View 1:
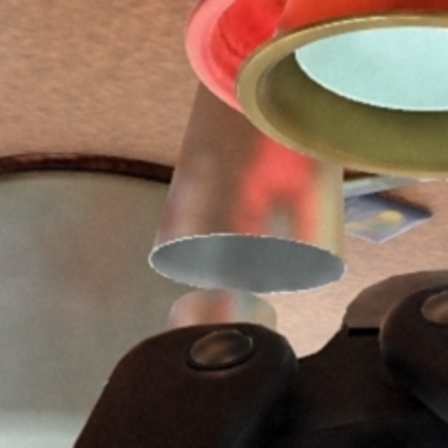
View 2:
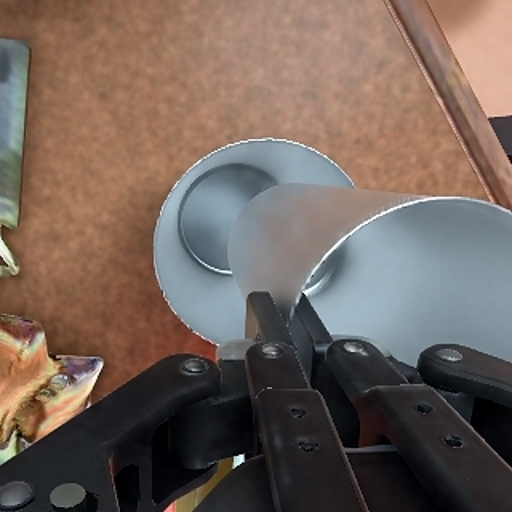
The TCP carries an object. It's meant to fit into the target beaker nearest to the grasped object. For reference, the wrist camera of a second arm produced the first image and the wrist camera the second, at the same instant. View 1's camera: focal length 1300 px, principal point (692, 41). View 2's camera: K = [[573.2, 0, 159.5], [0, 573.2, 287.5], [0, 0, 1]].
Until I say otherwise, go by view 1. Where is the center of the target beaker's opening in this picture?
(249, 265)

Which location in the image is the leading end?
(226, 307)

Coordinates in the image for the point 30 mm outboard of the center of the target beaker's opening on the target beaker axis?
(243, 315)

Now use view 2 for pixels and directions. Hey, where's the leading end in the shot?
(286, 244)

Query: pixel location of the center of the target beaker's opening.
(261, 250)

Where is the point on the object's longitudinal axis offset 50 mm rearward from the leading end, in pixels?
(327, 274)

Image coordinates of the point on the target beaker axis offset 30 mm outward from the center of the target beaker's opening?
(272, 261)

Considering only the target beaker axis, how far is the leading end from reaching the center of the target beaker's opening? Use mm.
25.6 mm

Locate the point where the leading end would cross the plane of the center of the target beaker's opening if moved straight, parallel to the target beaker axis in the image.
(276, 236)

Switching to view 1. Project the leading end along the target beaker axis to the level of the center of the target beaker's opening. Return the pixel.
(231, 264)

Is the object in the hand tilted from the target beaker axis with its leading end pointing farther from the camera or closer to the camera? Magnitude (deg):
Farther, 7.4°

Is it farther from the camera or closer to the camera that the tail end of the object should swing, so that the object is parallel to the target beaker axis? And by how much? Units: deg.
Farther, 7.4°

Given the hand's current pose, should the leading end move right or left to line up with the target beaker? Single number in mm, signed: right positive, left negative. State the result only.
+10.2

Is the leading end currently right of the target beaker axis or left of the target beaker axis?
Left

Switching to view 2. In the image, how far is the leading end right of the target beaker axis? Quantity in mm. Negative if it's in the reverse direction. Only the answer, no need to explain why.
+7.2

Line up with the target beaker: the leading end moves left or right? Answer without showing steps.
Left
